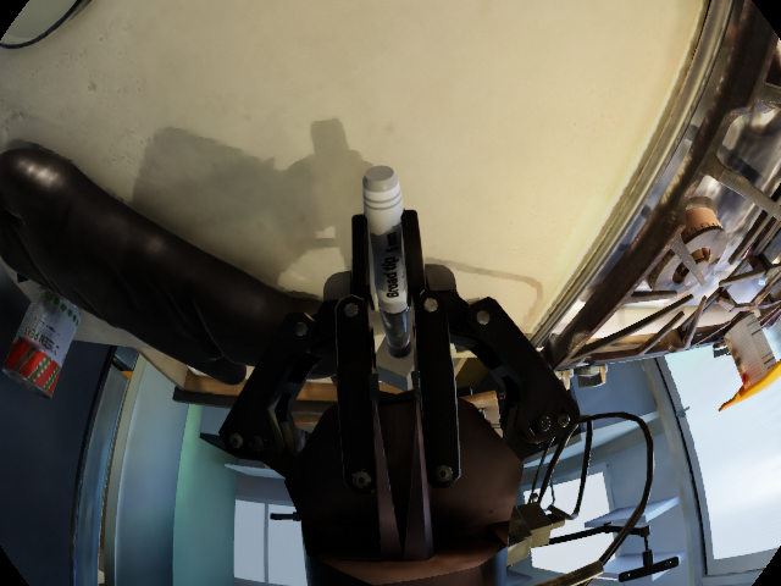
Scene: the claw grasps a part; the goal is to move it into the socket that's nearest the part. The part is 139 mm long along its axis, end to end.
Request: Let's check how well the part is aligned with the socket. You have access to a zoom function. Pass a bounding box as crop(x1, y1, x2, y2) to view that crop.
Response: crop(330, 270, 460, 400)
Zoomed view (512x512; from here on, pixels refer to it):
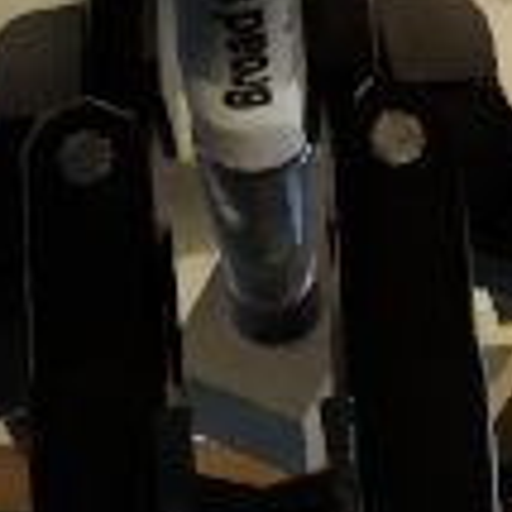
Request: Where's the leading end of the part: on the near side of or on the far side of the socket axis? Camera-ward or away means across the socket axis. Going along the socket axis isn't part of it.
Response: Near side
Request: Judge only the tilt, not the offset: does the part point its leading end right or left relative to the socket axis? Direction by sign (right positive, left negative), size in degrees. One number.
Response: 0
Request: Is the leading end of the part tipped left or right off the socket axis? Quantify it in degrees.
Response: 0°
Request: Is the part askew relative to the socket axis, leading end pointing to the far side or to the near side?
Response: Far side
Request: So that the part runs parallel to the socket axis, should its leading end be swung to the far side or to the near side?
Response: Near side
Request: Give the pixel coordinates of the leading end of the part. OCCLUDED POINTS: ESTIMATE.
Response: [270, 273]
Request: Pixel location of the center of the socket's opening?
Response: [275, 301]
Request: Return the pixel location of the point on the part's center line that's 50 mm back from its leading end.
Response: [253, 125]
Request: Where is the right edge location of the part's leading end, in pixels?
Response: [312, 268]
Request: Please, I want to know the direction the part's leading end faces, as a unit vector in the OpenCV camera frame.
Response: [0.07, 0.57, 0.82]
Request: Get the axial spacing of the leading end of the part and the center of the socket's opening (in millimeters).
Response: 25.6 mm
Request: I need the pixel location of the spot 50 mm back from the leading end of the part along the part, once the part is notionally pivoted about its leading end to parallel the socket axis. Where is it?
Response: [249, 112]
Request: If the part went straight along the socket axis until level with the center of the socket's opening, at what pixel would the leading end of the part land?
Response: [278, 335]
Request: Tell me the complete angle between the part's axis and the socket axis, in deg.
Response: 3°
